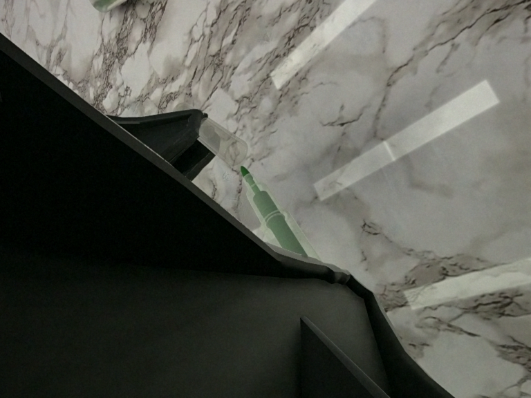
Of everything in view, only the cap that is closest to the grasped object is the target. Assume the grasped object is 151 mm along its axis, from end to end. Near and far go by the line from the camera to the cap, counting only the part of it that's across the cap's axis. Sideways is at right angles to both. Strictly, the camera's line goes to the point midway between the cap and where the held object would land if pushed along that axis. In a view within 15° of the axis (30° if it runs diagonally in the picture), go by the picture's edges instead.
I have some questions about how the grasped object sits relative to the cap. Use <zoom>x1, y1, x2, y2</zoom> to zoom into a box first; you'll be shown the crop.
<zoom>180, 110, 300, 230</zoom>
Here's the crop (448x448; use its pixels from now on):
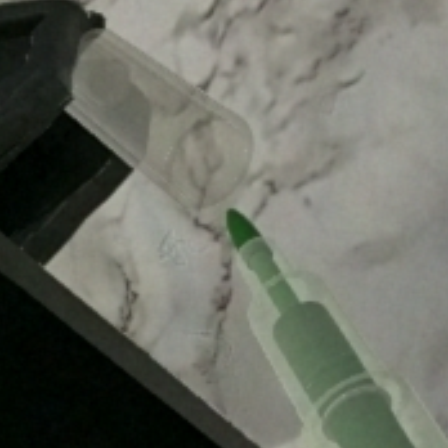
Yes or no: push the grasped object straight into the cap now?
No. Swing the grasped object's tail end 14° toward the top of the picture and 4° to the far side, pivoting on its leading end. Shift the grasped object 3 mm toward the top of the picture and 2 mm to the far side. Then guide it straight in.
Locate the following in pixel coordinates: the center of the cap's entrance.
x=210, y=161
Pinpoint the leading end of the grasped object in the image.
x=228, y=210
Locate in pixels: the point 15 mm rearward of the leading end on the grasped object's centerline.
x=295, y=316
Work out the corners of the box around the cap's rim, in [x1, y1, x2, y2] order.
[173, 120, 246, 200]
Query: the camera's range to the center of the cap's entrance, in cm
13.7 cm
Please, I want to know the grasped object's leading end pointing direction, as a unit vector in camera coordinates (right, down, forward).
[-0.42, -0.65, 0.63]
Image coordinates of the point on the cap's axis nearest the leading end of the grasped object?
x=259, y=198
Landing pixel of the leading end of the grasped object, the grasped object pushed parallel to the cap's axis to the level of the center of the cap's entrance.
x=180, y=172
